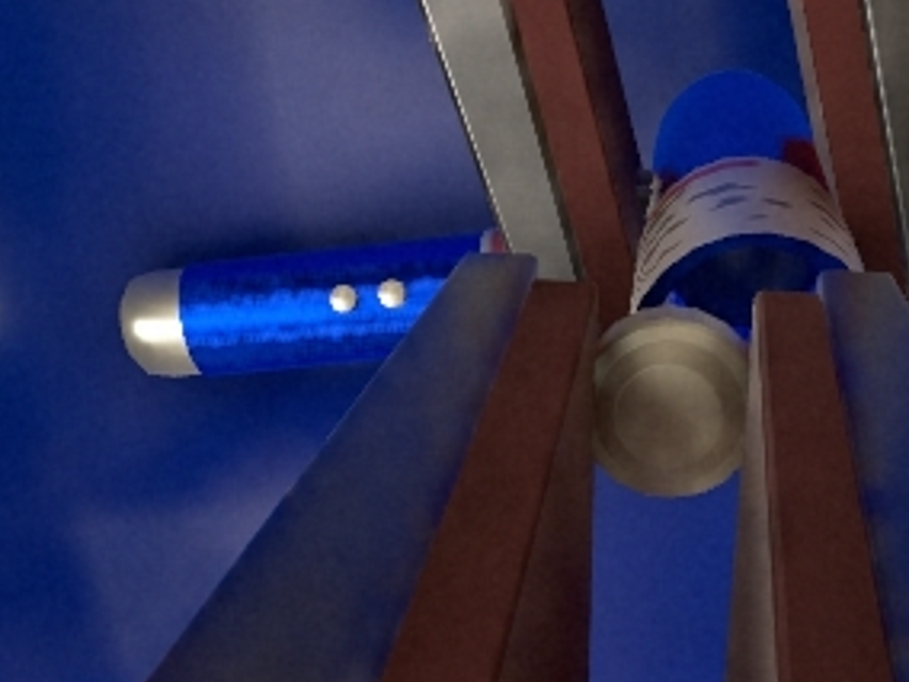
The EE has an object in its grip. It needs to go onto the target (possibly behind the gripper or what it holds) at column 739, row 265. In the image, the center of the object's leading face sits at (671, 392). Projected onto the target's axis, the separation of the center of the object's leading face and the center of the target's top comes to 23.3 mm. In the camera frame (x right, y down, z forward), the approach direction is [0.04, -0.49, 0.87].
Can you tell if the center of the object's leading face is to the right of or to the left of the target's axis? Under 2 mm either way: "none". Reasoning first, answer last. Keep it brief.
Leading end at (671, 392), target at (739, 265)
Gap along the axis ≈ 23.3 mm
Pushed straight on, it lands at (679, 258)
Its miss has a component of 60.3 px left
Scale that way ≈ 15.8 px/mm
Offset = 60.3 / 15.8 = 3.8 mm
Answer: Left
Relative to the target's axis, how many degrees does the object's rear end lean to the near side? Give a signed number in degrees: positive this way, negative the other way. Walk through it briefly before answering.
If it were straight, the object would be seen about 21° from end-on
It's seen about 18° from end-on
Its rear end leans 21 - 18 = 3° to the near side, so its leading end points to the far side
Answer: +3
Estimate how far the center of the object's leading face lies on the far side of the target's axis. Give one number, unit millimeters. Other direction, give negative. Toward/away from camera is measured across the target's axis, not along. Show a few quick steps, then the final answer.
Leading end at (671, 392), target at (739, 265)
Gap along the axis ≈ 23.3 mm
Pushed straight on, it lands at (679, 258)
Its miss has a component of 7.1 px to the near side
Scale that way ≈ 15.57 px/mm
Offset = 7.1 / 15.57 = 0.5 mm
Answer: -0.5
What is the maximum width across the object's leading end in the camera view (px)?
182
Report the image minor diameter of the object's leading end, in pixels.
173
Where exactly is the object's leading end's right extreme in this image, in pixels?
(762, 392)
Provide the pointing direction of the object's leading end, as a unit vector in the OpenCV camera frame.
[0.05, -0.44, 0.90]
